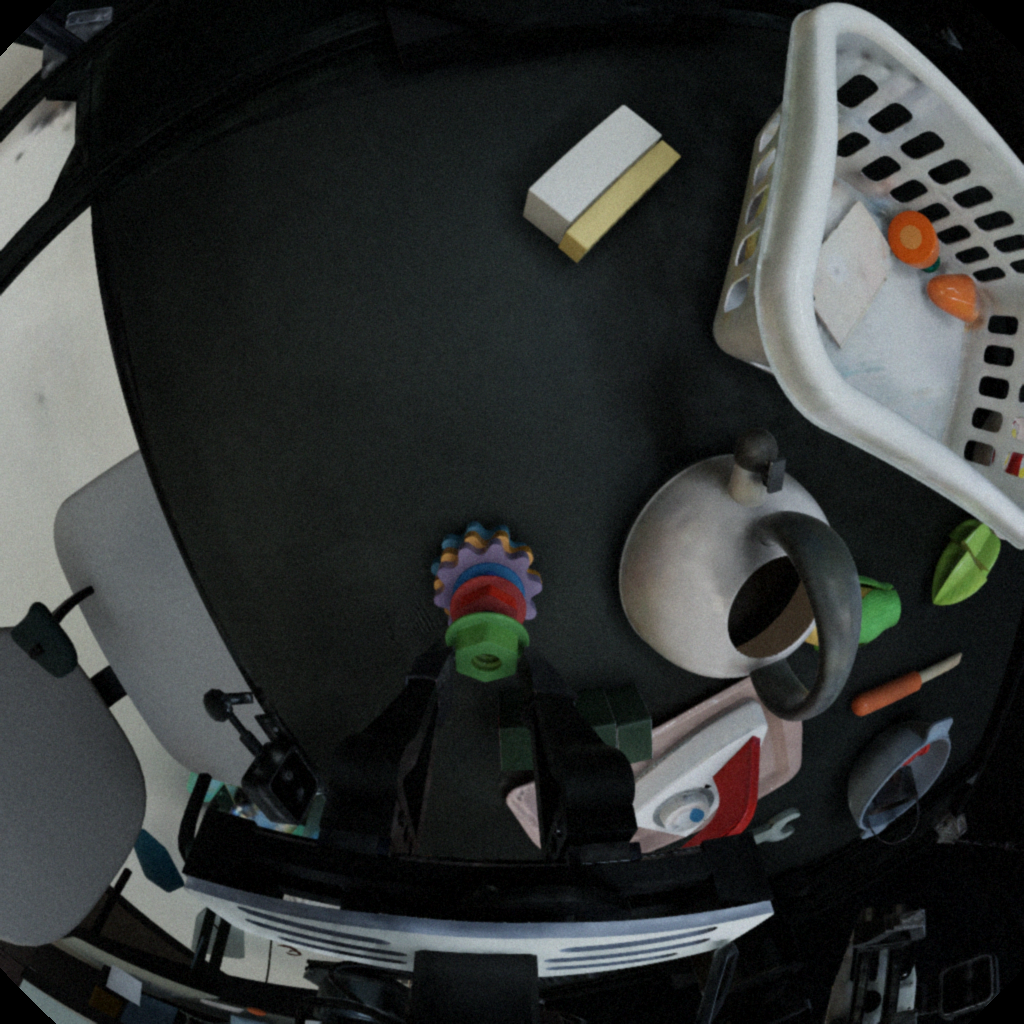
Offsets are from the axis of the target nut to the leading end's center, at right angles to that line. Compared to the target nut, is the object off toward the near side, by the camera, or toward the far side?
Toward the far side, 1.8 mm.
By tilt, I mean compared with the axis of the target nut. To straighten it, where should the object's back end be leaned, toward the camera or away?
It should be leaned toward the camera.
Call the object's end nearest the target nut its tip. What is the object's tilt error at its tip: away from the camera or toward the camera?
The tip is off by 20° toward the camera.
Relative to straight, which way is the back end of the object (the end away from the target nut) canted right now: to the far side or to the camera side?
Far side
